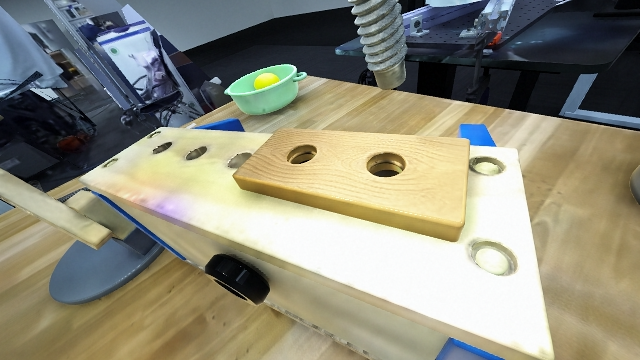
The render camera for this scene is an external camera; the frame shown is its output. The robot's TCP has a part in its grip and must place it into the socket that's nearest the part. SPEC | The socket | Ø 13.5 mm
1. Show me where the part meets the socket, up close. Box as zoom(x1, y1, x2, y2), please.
zoom(220, 0, 510, 290)
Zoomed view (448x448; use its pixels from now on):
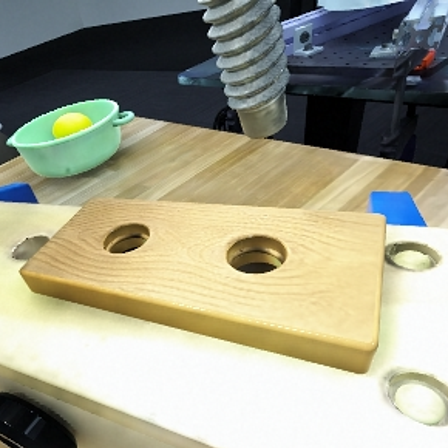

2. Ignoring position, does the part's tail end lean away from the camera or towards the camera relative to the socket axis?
Towards

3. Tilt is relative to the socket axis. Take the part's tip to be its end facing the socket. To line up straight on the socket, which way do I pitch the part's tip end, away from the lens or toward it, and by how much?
Toward the lens, 9°

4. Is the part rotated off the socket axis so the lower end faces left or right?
Right

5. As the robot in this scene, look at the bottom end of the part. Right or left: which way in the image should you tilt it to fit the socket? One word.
left

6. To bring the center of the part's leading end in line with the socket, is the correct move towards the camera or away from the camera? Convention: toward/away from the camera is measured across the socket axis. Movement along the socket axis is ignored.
Towards

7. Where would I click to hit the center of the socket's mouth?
x=255, y=253

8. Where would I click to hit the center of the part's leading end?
x=265, y=127

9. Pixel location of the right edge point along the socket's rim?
x=287, y=251

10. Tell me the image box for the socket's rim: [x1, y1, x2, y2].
[226, 235, 287, 273]

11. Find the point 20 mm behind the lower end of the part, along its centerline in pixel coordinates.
x=241, y=15

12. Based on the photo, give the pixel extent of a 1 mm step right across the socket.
4.5

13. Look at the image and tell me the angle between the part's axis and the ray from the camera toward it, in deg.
60 degrees

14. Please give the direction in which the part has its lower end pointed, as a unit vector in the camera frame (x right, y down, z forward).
[0.42, 0.58, 0.70]

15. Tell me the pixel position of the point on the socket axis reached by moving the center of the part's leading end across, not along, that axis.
x=251, y=148

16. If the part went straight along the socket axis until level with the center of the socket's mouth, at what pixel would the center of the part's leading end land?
x=266, y=229
